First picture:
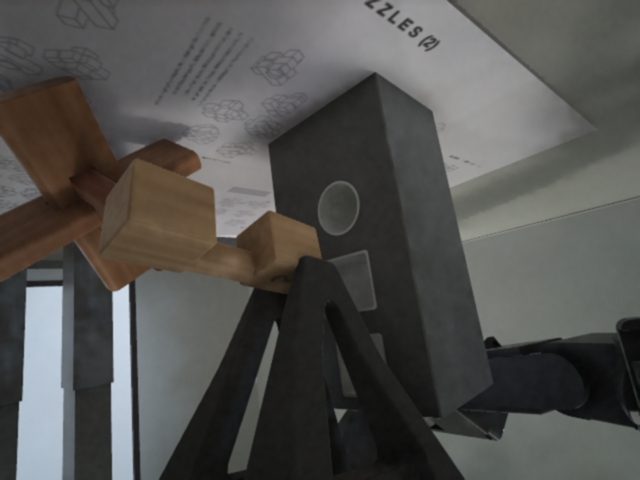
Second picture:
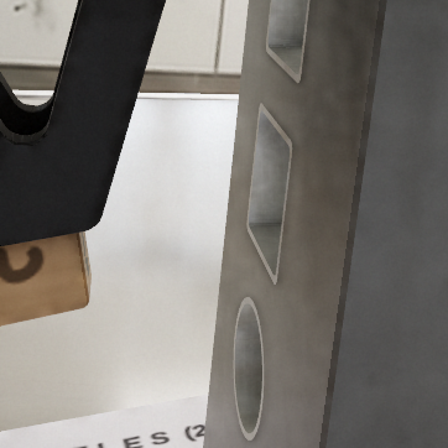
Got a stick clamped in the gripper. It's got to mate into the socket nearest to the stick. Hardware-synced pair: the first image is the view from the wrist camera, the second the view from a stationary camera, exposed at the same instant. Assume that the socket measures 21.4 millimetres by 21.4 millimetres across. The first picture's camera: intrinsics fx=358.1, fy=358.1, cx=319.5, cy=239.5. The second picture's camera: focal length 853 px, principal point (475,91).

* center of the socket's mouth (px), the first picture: (349,283)
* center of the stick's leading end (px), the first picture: (302,261)
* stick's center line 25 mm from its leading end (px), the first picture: (244,244)
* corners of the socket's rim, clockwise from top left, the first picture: (326,262), (365,252), (374,306), (333,312)
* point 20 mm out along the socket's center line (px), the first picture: (315,284)
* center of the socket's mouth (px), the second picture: (267,189)
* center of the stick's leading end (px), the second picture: (82,234)
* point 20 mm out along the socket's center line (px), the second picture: (137,190)
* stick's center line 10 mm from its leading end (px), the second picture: (9,248)
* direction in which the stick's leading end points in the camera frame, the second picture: [0.91, -0.14, 0.39]
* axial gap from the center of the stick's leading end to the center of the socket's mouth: 27.1 mm
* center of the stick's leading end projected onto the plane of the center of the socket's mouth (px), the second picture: (259,229)
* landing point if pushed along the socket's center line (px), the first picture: (350,262)
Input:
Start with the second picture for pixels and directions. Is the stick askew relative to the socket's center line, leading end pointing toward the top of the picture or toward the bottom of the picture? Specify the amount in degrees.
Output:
10° up
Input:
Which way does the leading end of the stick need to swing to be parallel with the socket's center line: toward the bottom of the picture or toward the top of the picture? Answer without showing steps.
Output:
down
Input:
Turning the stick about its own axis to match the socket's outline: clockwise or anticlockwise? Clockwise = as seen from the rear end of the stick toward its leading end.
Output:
clockwise
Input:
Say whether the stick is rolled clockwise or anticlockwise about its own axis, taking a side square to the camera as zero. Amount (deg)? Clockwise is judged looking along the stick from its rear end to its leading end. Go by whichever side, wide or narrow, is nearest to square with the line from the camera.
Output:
9° clockwise
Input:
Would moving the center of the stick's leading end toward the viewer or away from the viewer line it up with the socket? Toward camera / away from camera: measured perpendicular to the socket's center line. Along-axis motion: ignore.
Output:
toward
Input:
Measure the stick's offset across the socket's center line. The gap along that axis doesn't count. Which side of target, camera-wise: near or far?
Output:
Far.
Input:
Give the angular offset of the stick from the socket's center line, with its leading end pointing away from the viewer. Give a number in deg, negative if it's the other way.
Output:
-5
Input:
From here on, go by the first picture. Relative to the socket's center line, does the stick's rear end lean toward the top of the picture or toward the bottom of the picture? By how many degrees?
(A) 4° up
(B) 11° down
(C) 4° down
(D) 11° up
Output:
D
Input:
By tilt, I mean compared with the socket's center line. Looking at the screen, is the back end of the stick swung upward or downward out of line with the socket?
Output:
upward
